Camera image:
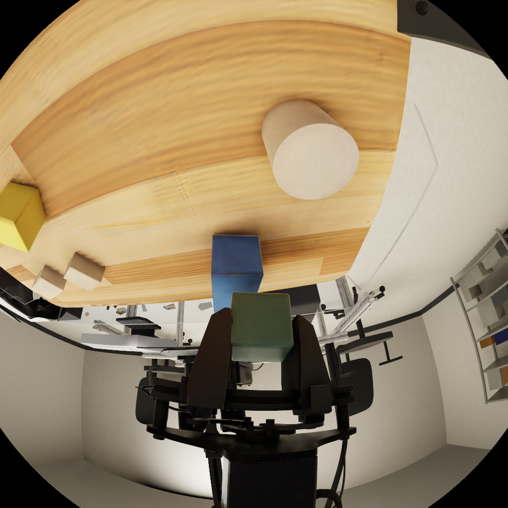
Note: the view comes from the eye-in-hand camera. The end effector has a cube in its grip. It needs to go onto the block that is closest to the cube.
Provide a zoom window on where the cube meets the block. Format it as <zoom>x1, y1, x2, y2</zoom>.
<zoom>140, 190, 360, 410</zoom>
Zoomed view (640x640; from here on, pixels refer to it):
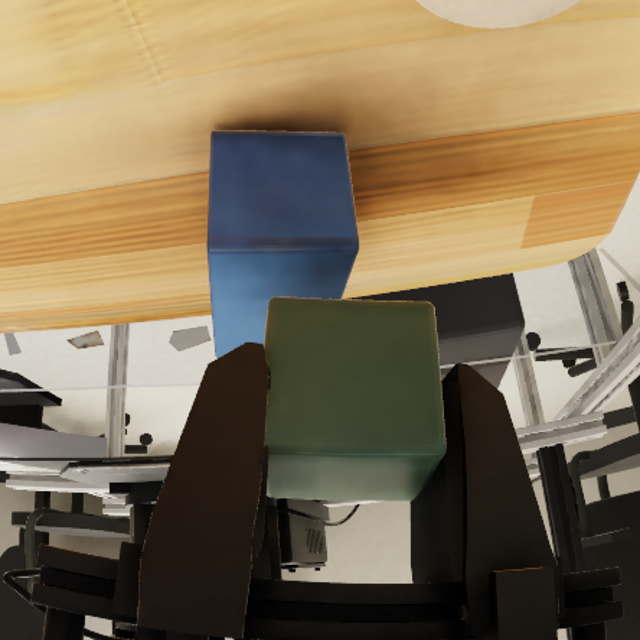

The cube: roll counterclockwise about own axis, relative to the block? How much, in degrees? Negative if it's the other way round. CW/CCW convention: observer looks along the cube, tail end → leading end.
6

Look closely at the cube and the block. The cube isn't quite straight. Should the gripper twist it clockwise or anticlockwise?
clockwise

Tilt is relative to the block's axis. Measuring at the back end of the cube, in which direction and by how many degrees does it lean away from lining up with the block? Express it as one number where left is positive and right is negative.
+6°

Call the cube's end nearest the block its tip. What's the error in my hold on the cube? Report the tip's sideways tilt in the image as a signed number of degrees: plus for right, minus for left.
6°

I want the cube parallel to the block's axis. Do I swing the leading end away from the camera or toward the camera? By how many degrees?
Toward, 9°

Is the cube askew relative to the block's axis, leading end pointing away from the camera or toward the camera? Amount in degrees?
Away, 9°

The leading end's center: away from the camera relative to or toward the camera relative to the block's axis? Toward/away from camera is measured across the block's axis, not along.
Toward

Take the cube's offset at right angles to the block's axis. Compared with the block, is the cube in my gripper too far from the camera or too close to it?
It's too close to the camera.

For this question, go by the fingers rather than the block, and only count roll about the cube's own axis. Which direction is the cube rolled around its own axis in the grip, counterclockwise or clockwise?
Counterclockwise

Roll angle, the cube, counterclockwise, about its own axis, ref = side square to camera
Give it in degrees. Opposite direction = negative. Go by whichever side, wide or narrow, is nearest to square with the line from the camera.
-3
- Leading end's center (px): (347, 337)
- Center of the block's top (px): (274, 315)
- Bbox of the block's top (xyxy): [205, 248, 361, 360]
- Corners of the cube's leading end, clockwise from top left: (268, 292), (435, 298), (412, 372), (274, 367)
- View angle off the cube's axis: 59°
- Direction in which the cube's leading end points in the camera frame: [0.02, -0.71, 0.70]

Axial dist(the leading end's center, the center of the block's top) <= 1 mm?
No
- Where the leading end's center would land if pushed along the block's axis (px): (342, 284)
